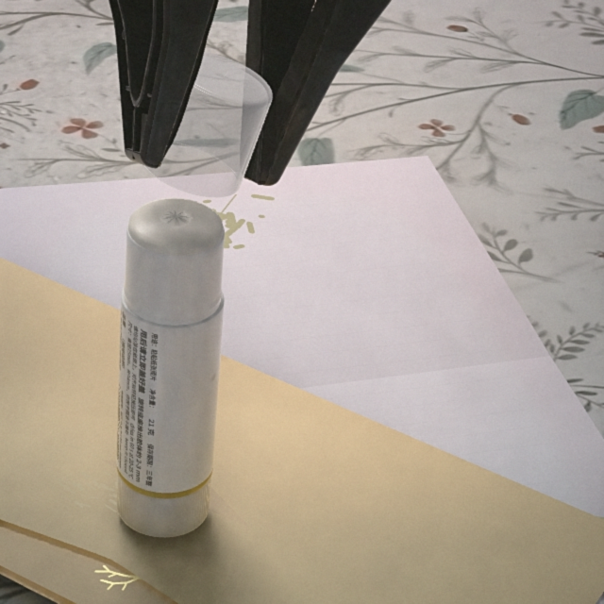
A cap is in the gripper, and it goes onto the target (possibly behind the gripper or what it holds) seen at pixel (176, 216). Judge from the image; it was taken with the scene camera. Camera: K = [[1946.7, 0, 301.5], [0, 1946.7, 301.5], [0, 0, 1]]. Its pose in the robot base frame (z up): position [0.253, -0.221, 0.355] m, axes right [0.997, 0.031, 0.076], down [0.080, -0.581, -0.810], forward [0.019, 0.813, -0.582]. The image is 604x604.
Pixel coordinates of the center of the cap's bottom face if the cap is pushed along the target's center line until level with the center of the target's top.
(187, 196)

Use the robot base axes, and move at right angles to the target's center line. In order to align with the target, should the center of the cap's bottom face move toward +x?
No

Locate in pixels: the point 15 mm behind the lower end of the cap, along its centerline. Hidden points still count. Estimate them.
(208, 114)

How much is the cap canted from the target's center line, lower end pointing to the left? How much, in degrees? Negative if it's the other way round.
16

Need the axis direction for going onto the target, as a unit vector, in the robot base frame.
[0.00, 0.00, -1.00]

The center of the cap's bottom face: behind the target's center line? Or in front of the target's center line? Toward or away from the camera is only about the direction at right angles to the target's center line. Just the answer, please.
Behind

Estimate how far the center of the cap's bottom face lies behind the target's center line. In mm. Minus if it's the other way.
9.1

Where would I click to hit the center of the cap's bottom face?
(188, 168)

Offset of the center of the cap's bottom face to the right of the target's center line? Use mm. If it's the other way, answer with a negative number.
2.4

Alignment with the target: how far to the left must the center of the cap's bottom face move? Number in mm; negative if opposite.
2.4

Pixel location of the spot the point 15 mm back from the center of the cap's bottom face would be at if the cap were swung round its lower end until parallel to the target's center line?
(191, 114)

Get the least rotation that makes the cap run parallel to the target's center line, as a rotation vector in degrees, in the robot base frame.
[6, -16, 0]

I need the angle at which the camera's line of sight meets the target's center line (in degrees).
57

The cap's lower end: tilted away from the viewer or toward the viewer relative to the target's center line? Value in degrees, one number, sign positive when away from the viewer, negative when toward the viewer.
-6

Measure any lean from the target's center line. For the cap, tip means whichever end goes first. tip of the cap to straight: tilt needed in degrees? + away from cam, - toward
+6°

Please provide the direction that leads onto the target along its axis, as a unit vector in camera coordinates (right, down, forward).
[-0.08, 0.81, 0.58]

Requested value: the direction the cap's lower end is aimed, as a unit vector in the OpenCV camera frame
[-0.35, 0.82, 0.46]

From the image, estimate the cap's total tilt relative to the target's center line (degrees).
17
